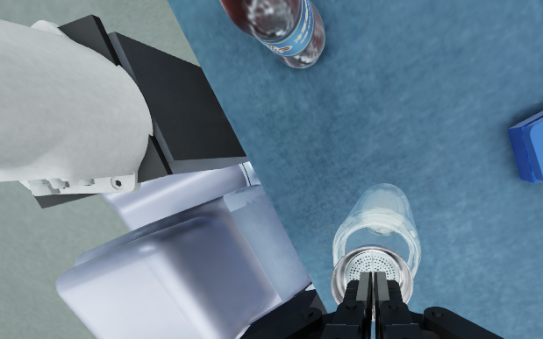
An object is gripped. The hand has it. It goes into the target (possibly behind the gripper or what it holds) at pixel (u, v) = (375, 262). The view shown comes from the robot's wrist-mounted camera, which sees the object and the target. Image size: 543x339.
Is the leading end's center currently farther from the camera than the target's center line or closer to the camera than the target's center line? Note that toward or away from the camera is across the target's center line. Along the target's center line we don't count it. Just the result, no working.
farther

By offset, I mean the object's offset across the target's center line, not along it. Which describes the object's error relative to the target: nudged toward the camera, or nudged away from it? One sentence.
It's nudged away from the camera.

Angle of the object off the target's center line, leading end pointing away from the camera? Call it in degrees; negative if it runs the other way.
2

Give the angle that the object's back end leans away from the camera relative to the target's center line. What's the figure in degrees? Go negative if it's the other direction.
-2

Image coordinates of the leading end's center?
(372, 276)

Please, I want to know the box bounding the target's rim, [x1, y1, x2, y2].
[337, 226, 412, 296]

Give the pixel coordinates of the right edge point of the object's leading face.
(404, 281)

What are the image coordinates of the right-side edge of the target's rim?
(412, 269)

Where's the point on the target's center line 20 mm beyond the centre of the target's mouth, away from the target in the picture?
(373, 274)

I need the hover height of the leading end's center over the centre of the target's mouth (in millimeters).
10 mm

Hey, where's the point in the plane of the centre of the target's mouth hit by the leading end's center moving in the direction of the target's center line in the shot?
(373, 270)

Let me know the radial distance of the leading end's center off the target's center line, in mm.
6 mm
